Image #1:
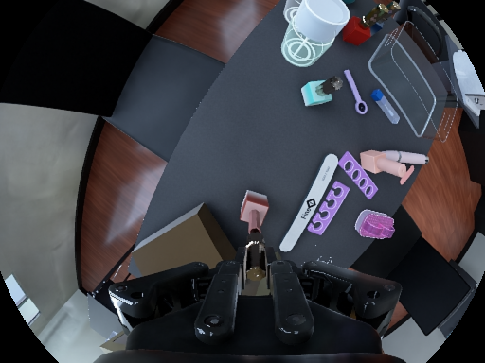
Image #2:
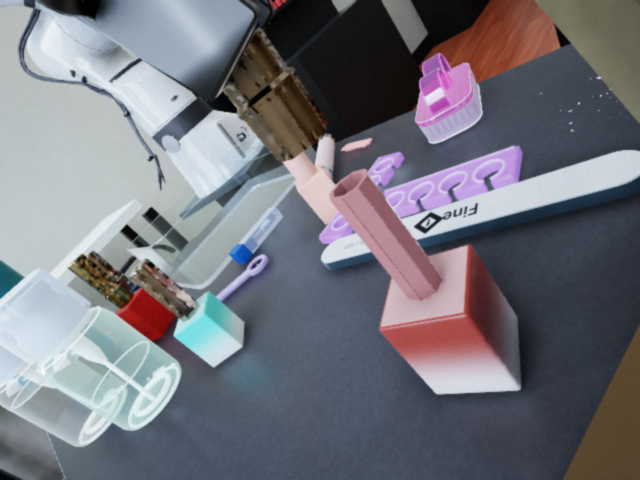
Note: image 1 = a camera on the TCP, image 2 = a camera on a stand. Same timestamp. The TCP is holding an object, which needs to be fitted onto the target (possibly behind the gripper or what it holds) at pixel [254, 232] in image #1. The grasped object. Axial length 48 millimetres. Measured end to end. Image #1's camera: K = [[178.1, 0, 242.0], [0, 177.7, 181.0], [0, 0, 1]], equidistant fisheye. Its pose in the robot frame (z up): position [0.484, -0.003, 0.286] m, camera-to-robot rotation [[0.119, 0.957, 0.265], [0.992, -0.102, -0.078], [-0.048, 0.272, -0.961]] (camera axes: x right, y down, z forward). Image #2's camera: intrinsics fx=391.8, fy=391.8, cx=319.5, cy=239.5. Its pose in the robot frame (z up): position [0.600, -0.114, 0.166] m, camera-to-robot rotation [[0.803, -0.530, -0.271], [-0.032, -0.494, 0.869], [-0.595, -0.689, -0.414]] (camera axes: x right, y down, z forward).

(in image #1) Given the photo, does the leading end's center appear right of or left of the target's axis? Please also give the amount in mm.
right, 0.5 mm
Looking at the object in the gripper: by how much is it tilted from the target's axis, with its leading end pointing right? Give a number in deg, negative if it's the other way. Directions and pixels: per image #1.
0
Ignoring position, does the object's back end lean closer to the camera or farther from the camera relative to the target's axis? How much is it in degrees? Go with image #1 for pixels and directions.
farther, 1 degree
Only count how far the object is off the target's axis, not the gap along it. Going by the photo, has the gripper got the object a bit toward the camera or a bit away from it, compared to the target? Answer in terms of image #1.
A bit toward the camera, 2.8 mm.
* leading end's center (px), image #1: (255, 238)
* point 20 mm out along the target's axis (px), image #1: (255, 243)
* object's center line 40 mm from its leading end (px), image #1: (256, 267)
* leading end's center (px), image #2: (303, 142)
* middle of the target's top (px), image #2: (347, 184)
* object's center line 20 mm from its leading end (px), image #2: (255, 77)
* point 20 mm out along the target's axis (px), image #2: (304, 127)
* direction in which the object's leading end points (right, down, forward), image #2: [0.58, 0.70, 0.42]
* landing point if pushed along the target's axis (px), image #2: (339, 189)
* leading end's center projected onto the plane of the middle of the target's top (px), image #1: (255, 229)
